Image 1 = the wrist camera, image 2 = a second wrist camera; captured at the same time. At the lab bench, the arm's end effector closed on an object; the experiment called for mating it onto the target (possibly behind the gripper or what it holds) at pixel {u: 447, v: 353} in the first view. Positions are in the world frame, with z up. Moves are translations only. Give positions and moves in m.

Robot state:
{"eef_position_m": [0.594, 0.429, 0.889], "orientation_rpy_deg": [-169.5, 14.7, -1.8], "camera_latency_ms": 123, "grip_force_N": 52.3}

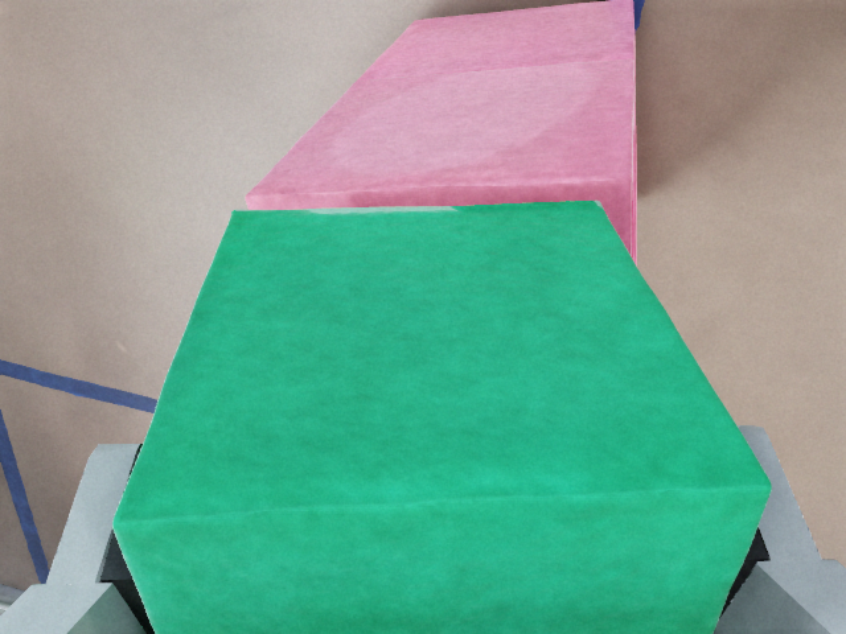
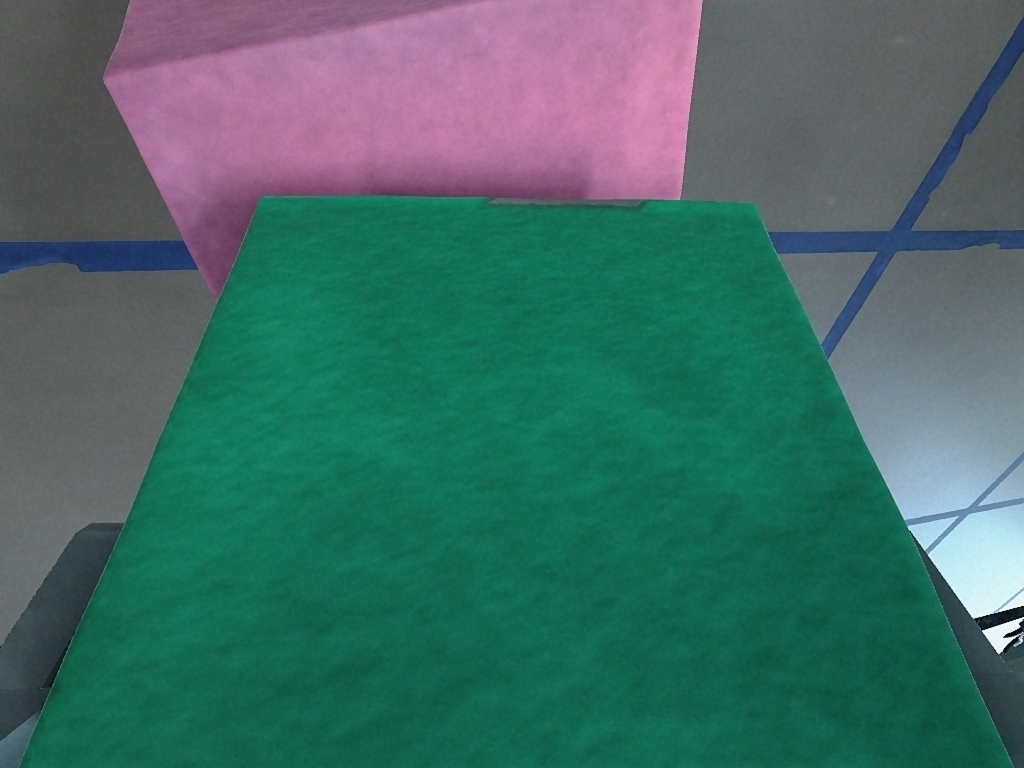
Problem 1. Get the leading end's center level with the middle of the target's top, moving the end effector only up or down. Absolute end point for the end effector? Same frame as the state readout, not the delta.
[0.594, 0.429, 0.875]
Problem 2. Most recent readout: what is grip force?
52.3 N
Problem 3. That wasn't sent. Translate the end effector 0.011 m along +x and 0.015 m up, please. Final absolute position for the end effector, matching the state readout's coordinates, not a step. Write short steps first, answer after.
Now at [0.594, 0.429, 0.889]
Move by [0.011, 0.000, 0.015]
x: 0.594 + 0.011 = 0.605
y: 0.429 + 0.000 = 0.429
z: 0.889 + 0.015 = 0.904
So: [0.605, 0.429, 0.904]
